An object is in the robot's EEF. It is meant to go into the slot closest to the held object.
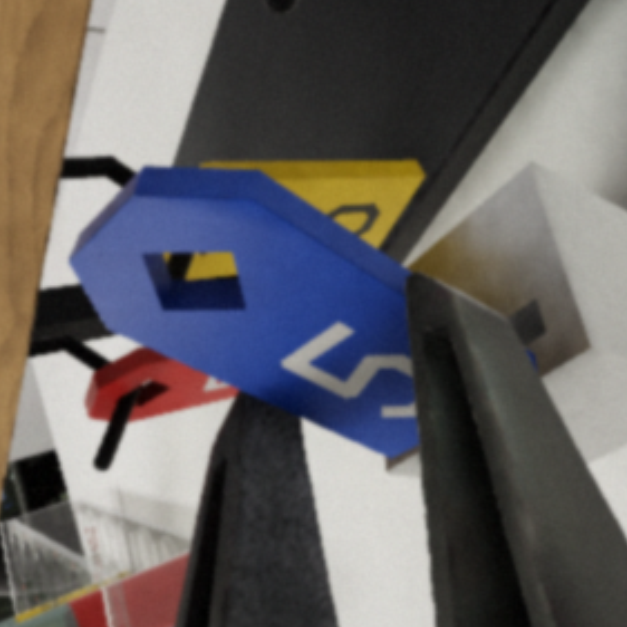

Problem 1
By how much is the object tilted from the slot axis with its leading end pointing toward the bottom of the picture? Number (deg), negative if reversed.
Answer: 13

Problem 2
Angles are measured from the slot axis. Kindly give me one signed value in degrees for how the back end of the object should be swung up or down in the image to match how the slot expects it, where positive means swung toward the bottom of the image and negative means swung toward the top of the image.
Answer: +13°

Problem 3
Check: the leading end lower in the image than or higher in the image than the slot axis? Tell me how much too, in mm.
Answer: 7.9 mm lower

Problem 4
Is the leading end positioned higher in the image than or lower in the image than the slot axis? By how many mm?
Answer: 7.9 mm lower

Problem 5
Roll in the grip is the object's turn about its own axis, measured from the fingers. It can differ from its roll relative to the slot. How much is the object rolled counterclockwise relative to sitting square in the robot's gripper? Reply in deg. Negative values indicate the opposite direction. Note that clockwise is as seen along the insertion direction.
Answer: 1

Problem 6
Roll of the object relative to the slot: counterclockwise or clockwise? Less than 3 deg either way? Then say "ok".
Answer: ok

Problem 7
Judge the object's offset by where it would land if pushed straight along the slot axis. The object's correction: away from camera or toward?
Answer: Away from the camera.

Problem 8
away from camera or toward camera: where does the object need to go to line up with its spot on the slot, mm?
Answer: away from camera, 5.3 mm

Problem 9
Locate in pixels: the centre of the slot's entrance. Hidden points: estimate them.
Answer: (473, 360)

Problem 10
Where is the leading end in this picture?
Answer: (459, 409)

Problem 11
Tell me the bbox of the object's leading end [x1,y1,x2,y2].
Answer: [390, 353, 540, 460]

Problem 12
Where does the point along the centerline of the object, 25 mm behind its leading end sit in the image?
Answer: (335, 341)

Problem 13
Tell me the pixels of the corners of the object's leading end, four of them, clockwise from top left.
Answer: (390, 432), (535, 353), (540, 382), (391, 460)

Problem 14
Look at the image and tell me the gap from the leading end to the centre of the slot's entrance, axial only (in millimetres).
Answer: 5.5

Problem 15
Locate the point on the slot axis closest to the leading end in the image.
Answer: (448, 354)

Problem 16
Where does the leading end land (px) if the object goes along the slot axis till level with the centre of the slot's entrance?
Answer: (484, 414)

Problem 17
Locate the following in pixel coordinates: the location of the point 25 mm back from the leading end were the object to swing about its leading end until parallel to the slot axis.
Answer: (321, 381)
